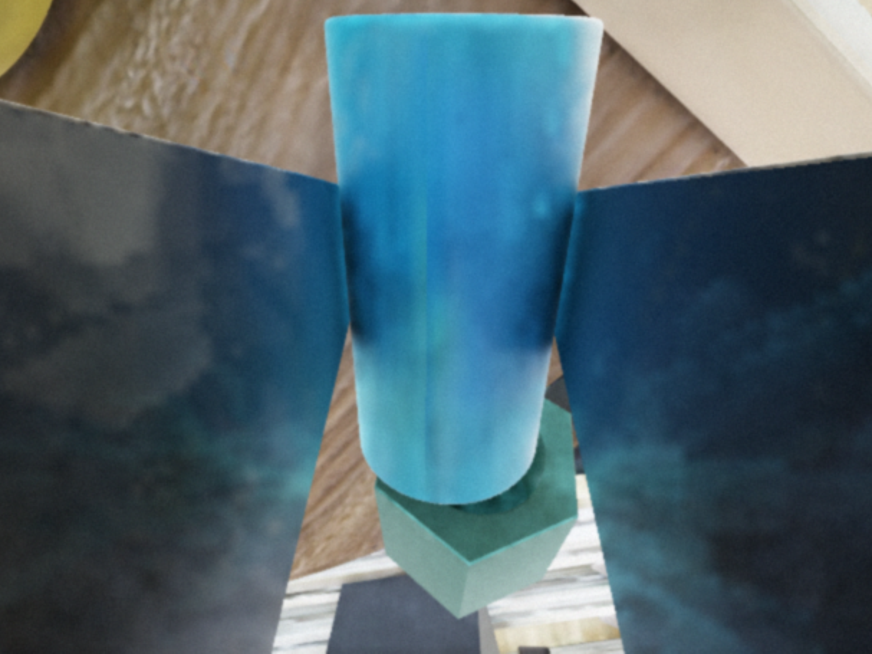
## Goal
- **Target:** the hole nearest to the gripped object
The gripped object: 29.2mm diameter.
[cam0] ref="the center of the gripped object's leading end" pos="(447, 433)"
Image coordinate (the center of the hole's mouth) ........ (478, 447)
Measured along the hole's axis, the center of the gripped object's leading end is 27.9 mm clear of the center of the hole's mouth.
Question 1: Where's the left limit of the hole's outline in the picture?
(413, 437)
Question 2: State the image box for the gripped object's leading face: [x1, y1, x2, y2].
[360, 379, 535, 507]
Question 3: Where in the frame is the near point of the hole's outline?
(472, 513)
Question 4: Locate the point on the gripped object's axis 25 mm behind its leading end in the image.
(452, 303)
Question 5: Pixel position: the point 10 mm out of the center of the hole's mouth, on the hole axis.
(482, 424)
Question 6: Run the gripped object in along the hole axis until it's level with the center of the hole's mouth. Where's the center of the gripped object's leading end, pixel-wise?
(443, 501)
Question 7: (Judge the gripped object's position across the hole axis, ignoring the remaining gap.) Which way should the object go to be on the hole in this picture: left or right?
right
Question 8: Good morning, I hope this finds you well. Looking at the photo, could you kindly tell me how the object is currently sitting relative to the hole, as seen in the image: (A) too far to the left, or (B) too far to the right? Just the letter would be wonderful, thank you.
A
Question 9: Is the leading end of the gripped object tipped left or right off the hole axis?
Right
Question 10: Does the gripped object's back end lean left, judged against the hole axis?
Yes
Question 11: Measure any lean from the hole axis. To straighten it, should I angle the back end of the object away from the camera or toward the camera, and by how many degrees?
Toward the camera, 15.8 degrees
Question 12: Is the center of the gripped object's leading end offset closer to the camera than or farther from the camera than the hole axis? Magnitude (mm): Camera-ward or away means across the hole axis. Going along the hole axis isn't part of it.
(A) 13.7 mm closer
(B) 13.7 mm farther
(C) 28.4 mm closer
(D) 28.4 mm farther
A
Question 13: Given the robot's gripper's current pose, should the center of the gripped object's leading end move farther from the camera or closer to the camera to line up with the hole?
Farther
